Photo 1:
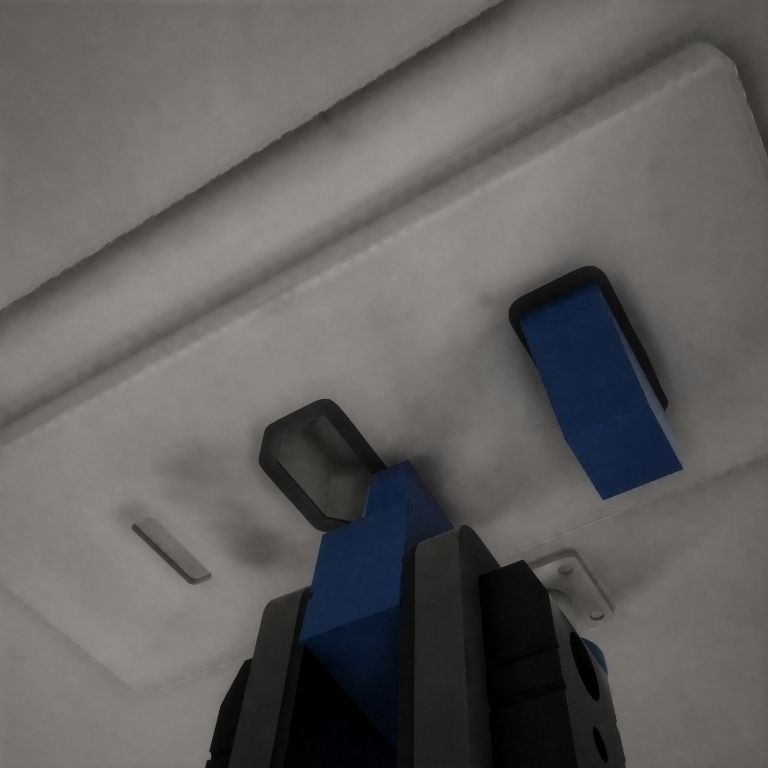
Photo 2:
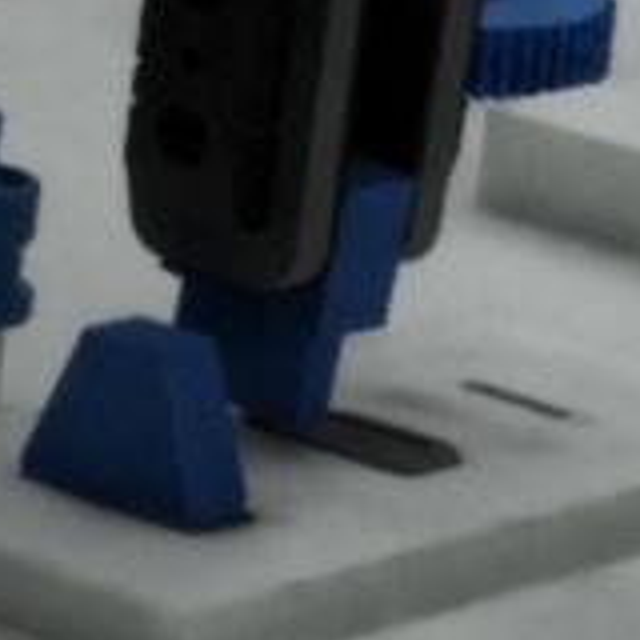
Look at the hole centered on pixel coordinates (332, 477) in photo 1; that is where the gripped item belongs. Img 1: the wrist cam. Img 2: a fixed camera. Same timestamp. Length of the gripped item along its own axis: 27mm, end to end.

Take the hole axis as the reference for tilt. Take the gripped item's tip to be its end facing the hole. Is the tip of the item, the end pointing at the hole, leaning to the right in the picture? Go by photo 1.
Yes
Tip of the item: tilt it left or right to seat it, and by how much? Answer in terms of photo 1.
Left by 4°
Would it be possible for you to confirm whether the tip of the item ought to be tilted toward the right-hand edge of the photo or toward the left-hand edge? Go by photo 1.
It ought to be tilted toward the left-hand edge.
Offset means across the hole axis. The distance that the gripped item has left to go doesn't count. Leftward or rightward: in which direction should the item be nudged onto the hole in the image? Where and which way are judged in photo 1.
Leftward
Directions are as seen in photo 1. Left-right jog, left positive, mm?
11.3 mm
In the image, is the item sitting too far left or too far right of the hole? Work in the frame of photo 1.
Right
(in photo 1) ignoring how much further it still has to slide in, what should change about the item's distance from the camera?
make it closer
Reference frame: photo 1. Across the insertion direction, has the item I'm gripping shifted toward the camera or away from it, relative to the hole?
It has shifted away from the camera.
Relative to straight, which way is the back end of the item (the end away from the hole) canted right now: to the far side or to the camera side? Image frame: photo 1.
Camera side
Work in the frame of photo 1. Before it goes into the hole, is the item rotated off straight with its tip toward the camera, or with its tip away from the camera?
It's rotated with its tip away from the camera.
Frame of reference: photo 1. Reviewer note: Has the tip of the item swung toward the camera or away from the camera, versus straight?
The tip has swung 4° away from the camera.
